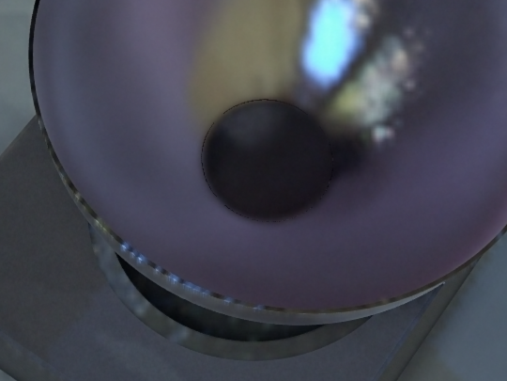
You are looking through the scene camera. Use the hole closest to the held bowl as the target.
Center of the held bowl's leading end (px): (268, 159)
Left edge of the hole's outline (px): (107, 203)
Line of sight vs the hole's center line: 26 degrees
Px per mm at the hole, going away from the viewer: 3.3
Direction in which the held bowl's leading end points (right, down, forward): [-0.10, 0.35, 0.93]
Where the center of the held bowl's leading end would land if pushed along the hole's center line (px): (268, 183)
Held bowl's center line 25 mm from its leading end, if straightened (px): (268, 114)

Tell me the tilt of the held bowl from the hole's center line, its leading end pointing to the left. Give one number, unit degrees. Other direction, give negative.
+6

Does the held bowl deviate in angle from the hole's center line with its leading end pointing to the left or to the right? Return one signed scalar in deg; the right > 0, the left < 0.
-6

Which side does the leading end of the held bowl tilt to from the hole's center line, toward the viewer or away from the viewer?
Away

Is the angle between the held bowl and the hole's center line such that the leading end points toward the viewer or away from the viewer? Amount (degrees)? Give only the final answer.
5 degrees away

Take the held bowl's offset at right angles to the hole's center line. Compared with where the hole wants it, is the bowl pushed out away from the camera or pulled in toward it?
Pushed out

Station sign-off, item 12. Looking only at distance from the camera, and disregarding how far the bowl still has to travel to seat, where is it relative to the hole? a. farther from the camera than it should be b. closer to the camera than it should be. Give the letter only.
a
